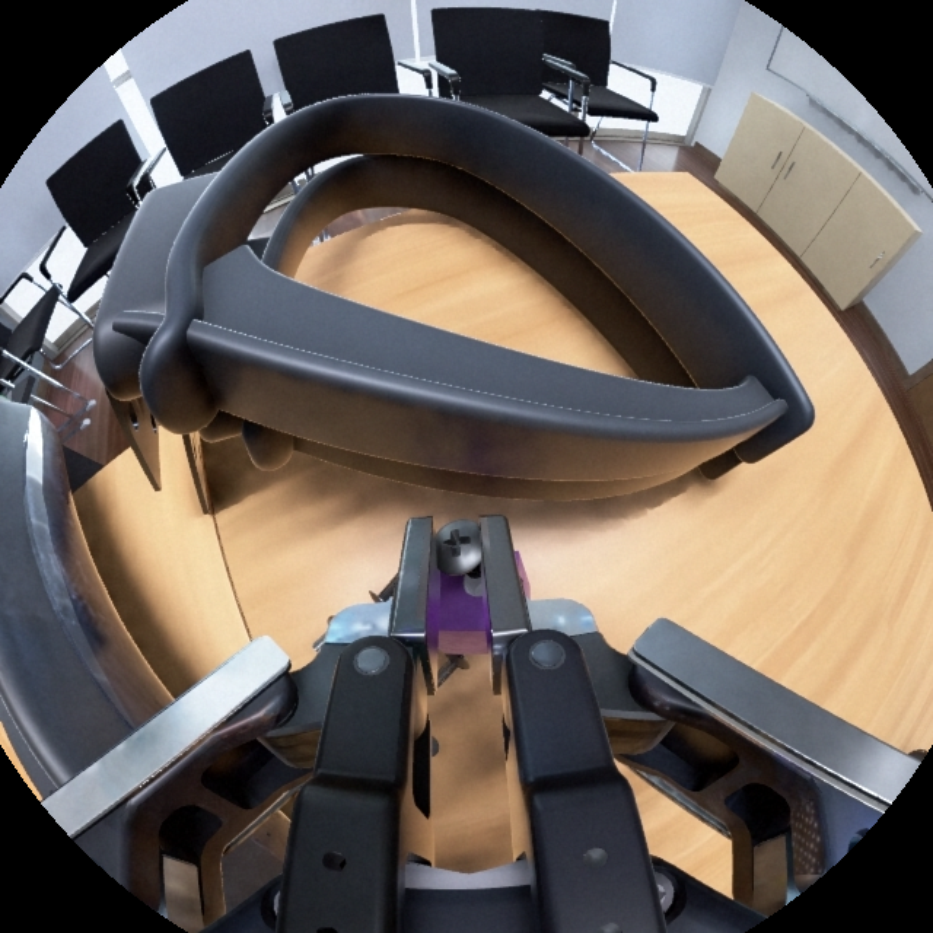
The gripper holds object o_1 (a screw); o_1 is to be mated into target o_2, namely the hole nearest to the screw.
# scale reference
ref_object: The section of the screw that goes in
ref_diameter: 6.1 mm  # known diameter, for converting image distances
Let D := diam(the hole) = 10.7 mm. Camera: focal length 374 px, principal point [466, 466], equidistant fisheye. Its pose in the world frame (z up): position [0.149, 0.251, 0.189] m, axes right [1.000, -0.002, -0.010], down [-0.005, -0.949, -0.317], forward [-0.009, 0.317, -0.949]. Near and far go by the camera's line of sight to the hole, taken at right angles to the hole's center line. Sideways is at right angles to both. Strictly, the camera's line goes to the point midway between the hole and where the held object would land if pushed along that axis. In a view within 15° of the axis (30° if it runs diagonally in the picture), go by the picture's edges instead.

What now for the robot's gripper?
Swing the screw's back end 5° to the right and 5° away from the viewer, pivoting on its leading end. Shift the screw 7.1 mm away from the viewer. Then push it straight in.

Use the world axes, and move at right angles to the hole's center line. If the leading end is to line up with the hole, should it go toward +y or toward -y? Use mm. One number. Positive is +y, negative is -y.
5.0

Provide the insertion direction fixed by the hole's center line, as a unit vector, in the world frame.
[0.27, -0.43, -0.86]

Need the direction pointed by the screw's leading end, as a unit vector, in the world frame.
[0.30, -0.32, -0.90]

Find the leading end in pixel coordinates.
[477, 569]

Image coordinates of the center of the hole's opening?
[480, 580]

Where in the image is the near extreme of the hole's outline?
[487, 593]

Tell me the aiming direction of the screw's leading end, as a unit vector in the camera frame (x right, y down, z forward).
[0.31, 0.58, 0.75]

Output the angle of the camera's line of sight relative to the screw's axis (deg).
27°

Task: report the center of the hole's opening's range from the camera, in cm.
12.5 cm

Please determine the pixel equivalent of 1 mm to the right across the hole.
3.0

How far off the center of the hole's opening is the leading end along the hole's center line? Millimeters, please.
18.0 mm

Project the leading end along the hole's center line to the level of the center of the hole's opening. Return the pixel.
[491, 595]
